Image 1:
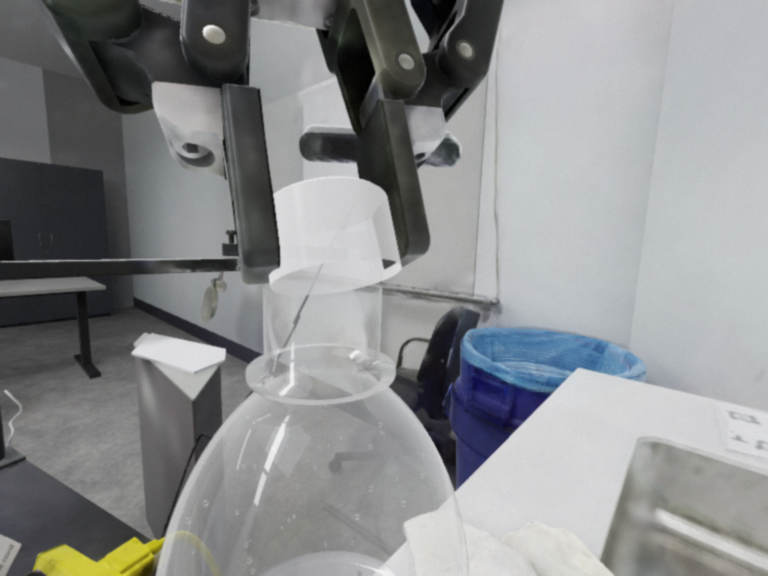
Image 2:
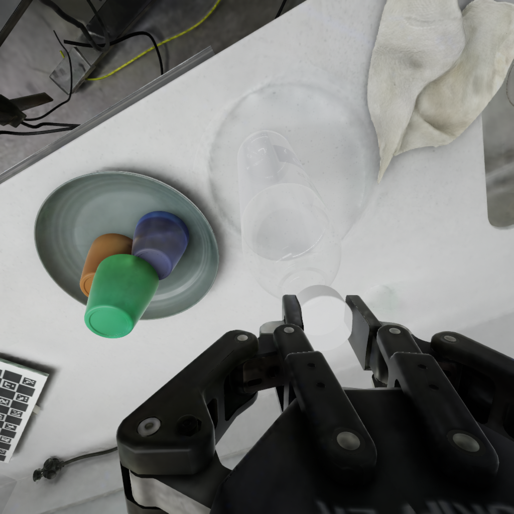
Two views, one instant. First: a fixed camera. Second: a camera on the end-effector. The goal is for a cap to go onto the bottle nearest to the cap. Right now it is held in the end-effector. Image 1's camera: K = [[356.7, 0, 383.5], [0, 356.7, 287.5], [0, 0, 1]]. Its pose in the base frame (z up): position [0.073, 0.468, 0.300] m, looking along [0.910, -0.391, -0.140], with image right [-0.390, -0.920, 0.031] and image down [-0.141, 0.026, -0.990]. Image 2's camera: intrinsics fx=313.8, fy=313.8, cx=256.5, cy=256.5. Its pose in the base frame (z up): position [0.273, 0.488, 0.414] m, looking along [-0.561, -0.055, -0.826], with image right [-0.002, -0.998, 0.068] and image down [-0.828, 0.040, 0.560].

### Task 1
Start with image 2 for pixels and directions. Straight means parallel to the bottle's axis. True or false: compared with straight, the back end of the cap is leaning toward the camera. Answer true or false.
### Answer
true

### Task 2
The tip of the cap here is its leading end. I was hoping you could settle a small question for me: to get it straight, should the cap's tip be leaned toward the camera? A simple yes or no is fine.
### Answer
Yes
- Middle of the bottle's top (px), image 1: x=323, y=362
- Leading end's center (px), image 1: x=337, y=279
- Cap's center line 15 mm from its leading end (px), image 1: x=327, y=218
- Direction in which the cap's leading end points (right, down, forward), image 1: [0.18, 0.97, -0.18]
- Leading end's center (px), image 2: x=318, y=310
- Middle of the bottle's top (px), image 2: x=304, y=291
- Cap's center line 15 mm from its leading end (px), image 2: x=323, y=321
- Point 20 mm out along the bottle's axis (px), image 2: x=311, y=314
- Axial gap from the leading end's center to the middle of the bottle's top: 18.8 mm
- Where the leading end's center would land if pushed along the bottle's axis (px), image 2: x=310, y=288
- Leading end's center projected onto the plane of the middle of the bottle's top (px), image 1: x=336, y=358

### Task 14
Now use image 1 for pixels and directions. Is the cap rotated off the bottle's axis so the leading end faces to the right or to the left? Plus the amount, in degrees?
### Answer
Right, 10°

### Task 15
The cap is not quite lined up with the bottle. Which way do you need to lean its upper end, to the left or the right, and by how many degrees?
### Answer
To the right, 10°
